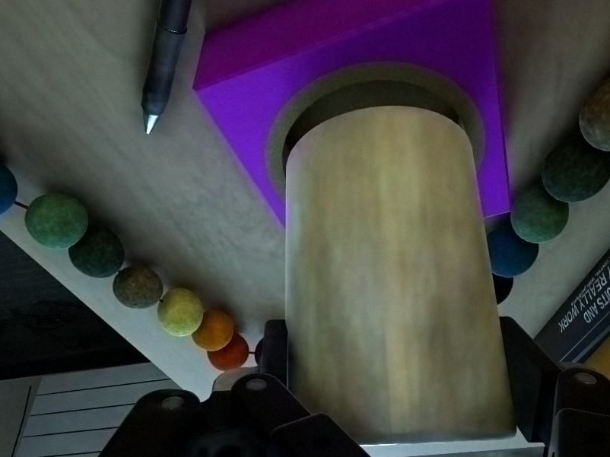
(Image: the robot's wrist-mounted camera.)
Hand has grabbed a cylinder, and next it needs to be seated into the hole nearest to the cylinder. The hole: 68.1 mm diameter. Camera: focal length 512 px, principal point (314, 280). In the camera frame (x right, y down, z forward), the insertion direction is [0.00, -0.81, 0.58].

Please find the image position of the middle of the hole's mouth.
(373, 162)
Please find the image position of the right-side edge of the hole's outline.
(468, 149)
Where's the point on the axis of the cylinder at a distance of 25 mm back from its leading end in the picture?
(382, 227)
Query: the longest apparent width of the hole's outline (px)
186
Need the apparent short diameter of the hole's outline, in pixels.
142
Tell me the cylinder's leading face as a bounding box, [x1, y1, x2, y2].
[287, 102, 469, 205]
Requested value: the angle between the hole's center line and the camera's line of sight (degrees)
42
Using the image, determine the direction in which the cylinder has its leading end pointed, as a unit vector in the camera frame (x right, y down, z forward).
[-0.03, -0.94, 0.34]
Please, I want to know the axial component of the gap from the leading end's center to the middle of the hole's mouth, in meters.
0.0086
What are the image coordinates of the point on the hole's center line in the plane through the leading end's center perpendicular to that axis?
(375, 178)
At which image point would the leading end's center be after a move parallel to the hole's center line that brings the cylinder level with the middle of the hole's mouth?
(375, 146)
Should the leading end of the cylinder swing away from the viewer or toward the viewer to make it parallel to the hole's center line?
away
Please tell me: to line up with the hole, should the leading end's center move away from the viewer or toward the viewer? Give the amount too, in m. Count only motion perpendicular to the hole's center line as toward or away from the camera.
0.0074 m away
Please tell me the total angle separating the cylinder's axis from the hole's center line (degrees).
16
